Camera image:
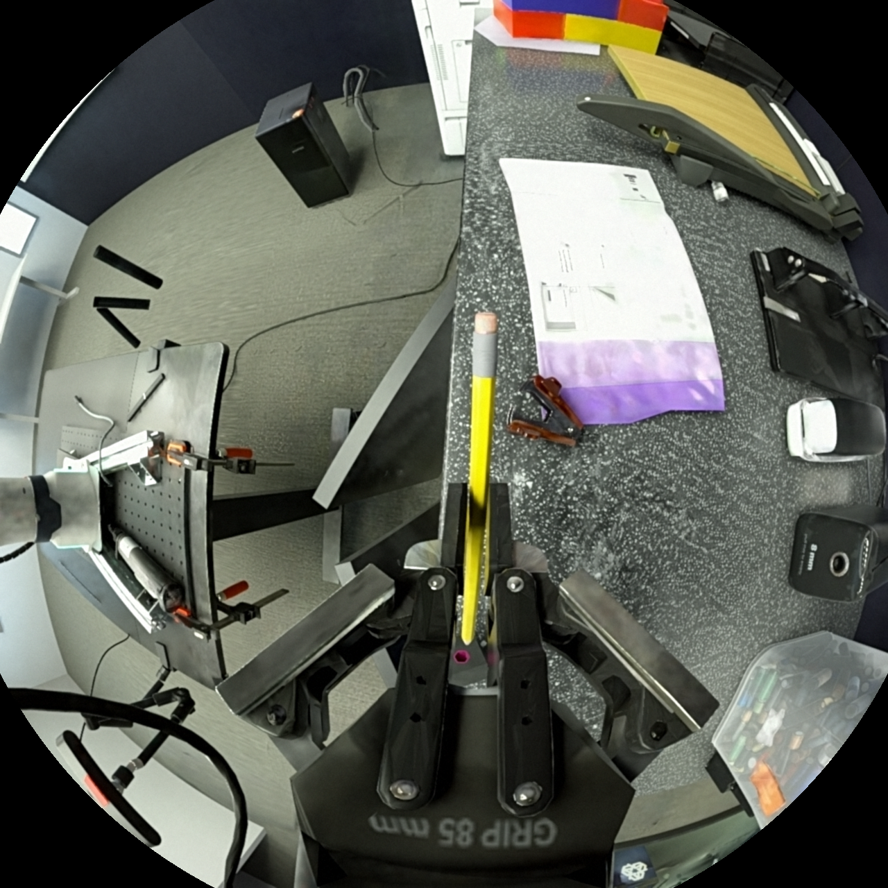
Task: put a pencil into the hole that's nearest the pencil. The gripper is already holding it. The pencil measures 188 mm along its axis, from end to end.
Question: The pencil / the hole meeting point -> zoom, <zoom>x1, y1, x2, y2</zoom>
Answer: <zoom>420, 590, 520, 690</zoom>
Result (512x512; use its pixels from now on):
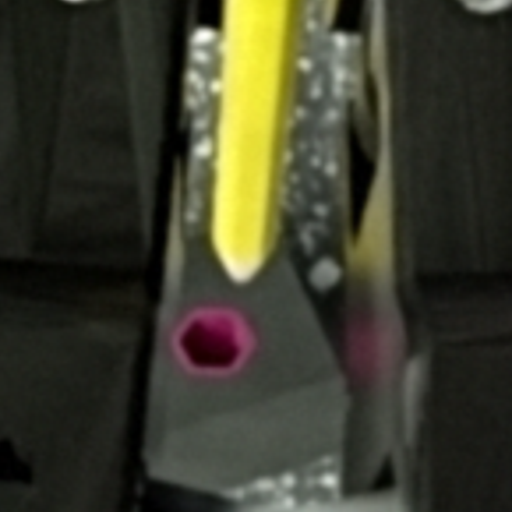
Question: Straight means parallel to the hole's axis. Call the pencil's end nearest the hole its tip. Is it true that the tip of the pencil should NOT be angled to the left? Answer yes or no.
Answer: yes
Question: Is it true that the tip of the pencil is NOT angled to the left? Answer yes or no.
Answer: no
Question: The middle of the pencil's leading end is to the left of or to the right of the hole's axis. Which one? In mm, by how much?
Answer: right, 4.3 mm
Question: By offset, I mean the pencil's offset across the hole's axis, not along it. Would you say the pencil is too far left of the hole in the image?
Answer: No
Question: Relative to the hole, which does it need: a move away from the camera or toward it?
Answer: away
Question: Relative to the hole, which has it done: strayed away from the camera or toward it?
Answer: toward
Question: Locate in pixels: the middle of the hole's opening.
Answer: (213,341)
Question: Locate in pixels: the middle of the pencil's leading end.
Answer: (240,285)
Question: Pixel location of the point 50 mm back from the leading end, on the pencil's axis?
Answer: (260,67)
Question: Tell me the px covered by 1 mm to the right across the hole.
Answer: 7.4
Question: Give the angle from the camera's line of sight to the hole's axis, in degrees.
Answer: 26°
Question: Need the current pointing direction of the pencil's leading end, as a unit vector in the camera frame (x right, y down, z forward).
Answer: [0.01, 0.87, 0.49]
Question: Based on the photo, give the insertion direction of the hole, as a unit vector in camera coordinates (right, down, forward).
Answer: [0.09, 0.88, 0.47]
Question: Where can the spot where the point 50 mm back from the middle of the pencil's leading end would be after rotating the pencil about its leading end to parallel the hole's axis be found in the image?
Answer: (219,63)
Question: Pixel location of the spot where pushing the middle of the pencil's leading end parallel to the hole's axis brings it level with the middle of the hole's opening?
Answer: (249,373)
